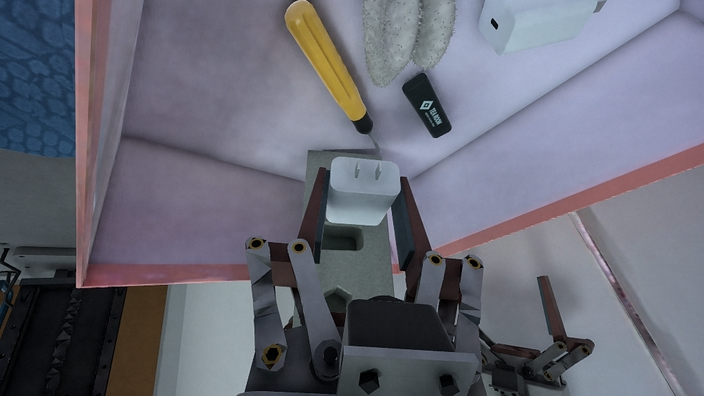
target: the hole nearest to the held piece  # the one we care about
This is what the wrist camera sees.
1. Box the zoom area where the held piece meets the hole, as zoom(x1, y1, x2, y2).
zoom(280, 140, 430, 290)
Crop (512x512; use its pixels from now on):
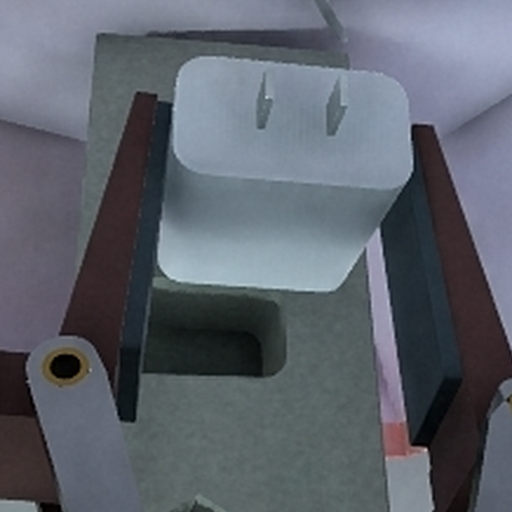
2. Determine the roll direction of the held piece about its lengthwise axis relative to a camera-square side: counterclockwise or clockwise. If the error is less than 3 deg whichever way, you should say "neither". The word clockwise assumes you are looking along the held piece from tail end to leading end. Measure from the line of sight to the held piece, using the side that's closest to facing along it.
Counterclockwise
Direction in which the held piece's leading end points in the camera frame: [-0.14, 0.46, 0.88]
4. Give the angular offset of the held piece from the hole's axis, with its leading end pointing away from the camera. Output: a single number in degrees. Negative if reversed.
1
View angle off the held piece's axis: 26 deg
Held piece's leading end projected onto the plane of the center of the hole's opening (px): (235, 289)
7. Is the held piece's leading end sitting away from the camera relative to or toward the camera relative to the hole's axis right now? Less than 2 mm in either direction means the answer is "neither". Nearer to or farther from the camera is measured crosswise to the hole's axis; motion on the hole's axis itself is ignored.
Away
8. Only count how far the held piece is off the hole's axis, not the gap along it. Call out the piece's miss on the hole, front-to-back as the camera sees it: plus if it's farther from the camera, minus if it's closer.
+12.4 mm
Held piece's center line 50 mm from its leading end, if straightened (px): (295, 115)
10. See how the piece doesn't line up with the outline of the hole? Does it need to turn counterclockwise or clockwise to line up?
counterclockwise
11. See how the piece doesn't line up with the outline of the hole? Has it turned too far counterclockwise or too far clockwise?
clockwise
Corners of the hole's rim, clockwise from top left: (116, 275), (284, 282), (287, 378), (110, 372)
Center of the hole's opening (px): (200, 325)
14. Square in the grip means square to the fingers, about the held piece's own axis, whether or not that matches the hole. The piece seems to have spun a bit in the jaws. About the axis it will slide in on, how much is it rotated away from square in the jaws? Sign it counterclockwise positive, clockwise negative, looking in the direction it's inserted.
2°
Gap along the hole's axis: 30.2 mm
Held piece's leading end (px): (253, 238)
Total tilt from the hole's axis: 1 deg
